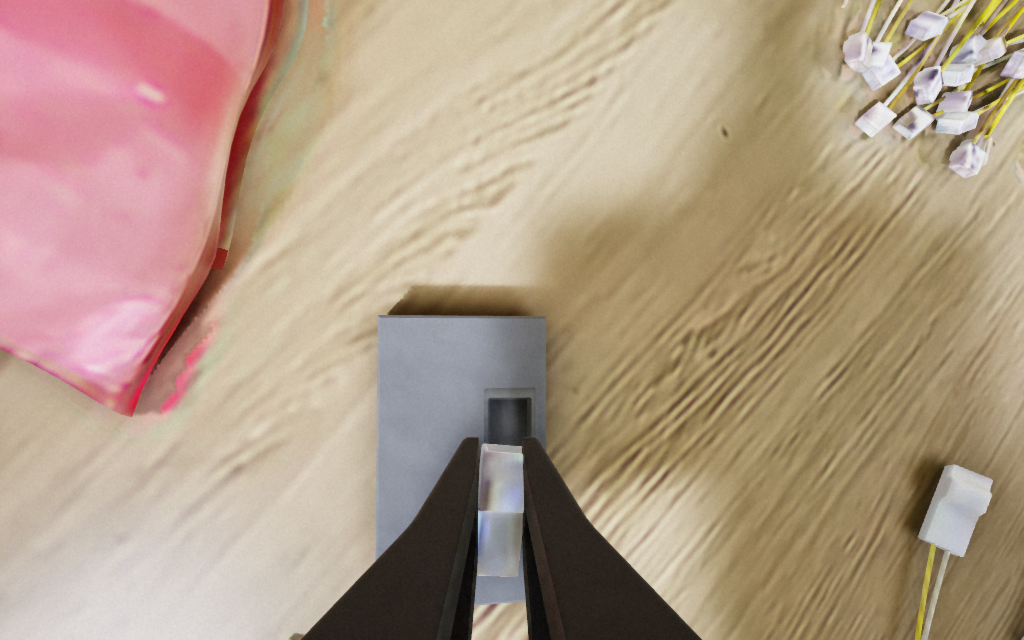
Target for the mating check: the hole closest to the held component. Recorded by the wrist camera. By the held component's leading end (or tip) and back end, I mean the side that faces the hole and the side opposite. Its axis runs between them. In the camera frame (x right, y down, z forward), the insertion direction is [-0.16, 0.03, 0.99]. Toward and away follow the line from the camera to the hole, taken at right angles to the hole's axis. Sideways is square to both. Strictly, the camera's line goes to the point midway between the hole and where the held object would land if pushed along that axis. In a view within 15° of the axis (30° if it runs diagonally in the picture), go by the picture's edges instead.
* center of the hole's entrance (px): (510, 450)
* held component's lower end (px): (497, 502)
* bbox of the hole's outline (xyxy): [488, 397, 531, 505]
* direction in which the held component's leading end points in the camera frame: [-0.13, 0.01, 0.99]
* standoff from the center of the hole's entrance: 1.63 cm
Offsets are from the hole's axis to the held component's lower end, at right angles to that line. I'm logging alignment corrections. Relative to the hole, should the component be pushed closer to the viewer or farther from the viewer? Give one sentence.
It should be pushed closer to the viewer.
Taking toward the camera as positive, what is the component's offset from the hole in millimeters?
-4.3 mm
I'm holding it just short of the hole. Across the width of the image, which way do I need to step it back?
To the right.
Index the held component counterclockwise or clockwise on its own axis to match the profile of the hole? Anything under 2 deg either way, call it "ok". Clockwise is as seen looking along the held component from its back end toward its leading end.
counterclockwise
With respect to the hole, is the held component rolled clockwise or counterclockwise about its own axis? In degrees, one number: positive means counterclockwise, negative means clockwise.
-6
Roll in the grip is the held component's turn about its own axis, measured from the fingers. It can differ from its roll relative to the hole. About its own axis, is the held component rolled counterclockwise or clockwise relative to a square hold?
clockwise
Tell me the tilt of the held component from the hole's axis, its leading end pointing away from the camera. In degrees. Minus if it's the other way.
-1
